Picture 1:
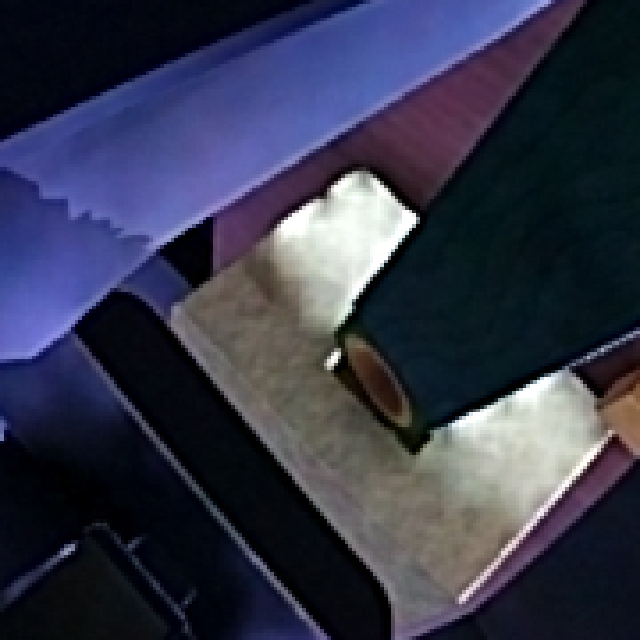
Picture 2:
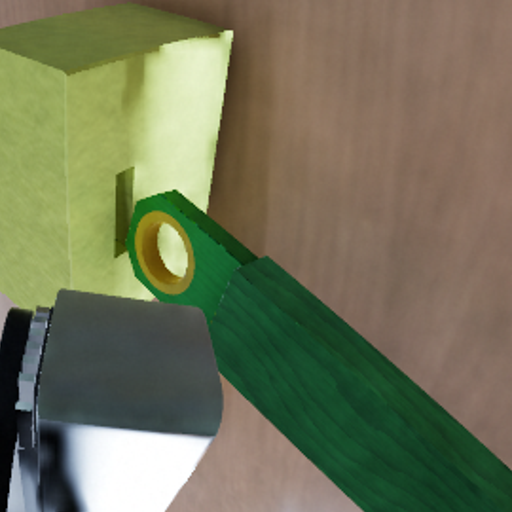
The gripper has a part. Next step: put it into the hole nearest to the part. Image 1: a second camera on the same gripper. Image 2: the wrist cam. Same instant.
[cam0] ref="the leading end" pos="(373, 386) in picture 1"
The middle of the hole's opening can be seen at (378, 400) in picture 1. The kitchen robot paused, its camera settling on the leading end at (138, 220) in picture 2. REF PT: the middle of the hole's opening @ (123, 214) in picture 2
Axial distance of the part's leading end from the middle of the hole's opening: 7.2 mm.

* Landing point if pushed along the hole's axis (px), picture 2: (119, 209)

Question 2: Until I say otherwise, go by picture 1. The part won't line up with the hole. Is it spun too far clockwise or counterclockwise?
It's spun 8° too far clockwise.

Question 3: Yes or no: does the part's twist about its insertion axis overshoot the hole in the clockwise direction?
Yes

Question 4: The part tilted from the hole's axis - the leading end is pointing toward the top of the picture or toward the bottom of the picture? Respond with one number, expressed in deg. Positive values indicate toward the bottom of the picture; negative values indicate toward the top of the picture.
-10

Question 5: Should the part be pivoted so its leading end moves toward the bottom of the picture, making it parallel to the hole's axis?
Yes
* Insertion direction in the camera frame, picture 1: [-0.25, 0.49, 0.84]

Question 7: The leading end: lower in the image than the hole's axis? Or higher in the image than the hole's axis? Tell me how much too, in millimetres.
0.5 mm higher

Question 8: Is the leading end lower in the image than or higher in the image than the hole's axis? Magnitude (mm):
0.5 mm higher
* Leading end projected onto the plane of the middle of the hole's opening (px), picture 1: (365, 397)
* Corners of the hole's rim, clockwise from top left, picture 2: (116, 174), (134, 165), (130, 248), (114, 259)
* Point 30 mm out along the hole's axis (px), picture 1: (417, 349)
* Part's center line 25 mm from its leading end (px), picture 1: (403, 362)
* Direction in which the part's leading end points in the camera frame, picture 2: [-0.67, -0.62, 0.42]
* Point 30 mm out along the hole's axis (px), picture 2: (207, 263)

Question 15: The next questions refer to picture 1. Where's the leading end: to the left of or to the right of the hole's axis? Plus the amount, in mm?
3.1 mm left

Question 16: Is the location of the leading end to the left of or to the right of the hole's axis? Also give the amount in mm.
3.1 mm left

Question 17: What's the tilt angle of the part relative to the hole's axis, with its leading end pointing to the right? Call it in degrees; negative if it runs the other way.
+1
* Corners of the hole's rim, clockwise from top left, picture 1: (323, 363), (344, 345), (434, 437), (413, 456)
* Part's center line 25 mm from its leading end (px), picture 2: (200, 276)
